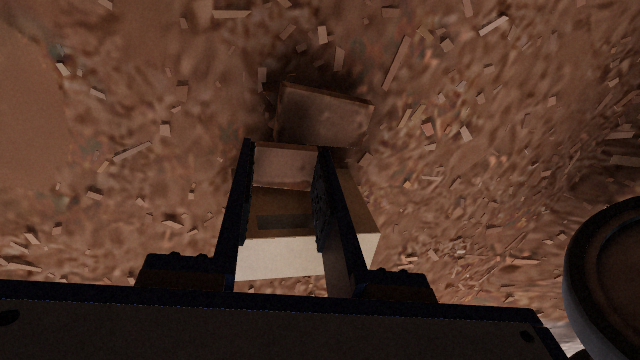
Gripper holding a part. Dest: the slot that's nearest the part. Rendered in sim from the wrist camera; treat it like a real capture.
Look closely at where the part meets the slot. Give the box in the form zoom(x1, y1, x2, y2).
zoom(200, 120, 350, 270)
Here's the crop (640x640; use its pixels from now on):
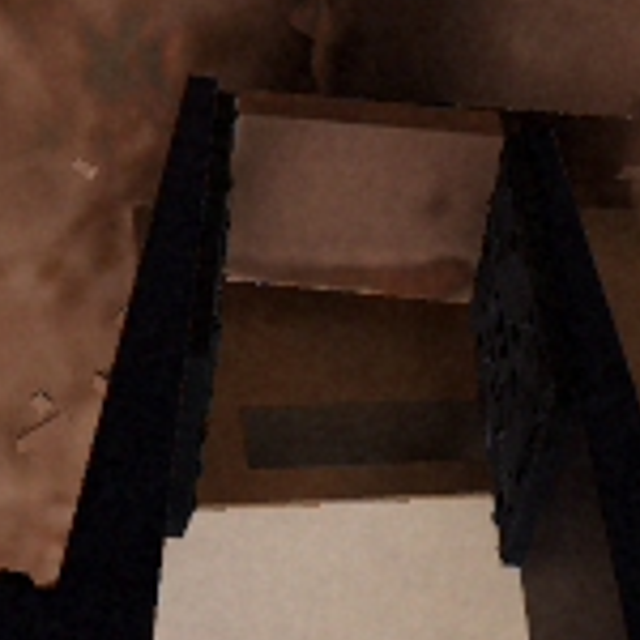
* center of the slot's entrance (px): (387, 431)
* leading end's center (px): (344, 280)
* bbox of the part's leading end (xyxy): [214, 257, 471, 304]
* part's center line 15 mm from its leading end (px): (354, 175)
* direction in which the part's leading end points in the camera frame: [-0.13, 0.89, 0.44]
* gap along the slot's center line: 17.9 mm
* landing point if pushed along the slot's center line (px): (333, 386)
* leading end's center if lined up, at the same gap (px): (401, 325)
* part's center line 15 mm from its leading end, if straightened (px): (354, 183)

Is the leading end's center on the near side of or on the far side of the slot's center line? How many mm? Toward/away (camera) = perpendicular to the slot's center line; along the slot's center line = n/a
far side, 8.0 mm

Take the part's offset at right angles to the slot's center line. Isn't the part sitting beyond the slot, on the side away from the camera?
Yes

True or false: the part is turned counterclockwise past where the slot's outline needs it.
False

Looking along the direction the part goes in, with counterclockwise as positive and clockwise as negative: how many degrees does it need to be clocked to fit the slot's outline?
7.8°

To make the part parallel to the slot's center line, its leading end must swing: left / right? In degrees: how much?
left, 0.7°

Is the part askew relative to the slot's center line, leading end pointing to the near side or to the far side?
near side
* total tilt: 8.6°
